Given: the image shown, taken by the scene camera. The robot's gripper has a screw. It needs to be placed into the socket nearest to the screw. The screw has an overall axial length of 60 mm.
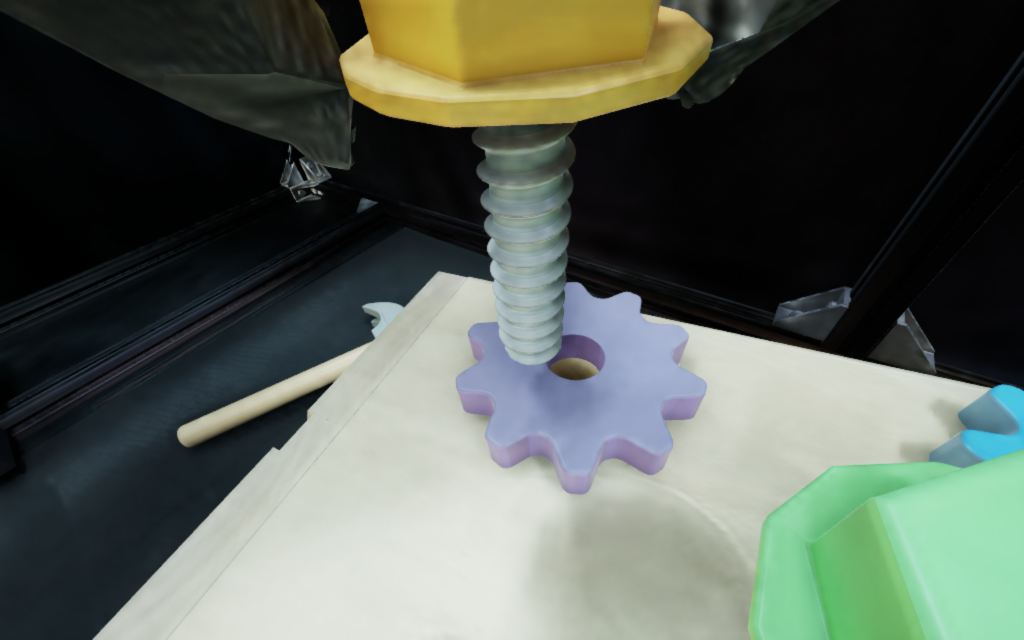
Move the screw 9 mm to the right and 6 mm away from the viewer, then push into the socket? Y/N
No. Tilt the screw's top 2 degrees to the left and 5 degrees away from the viewer, pivoting on its lower end. Then make that move, and guide it straight in.
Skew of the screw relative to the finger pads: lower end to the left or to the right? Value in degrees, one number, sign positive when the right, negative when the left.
0
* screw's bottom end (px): (533,343)
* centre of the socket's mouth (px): (574,355)
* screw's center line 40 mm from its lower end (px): (527,130)
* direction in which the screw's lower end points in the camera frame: [0.06, 0.65, 0.76]
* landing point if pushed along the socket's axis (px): (535,377)
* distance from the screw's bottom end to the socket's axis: 10 mm
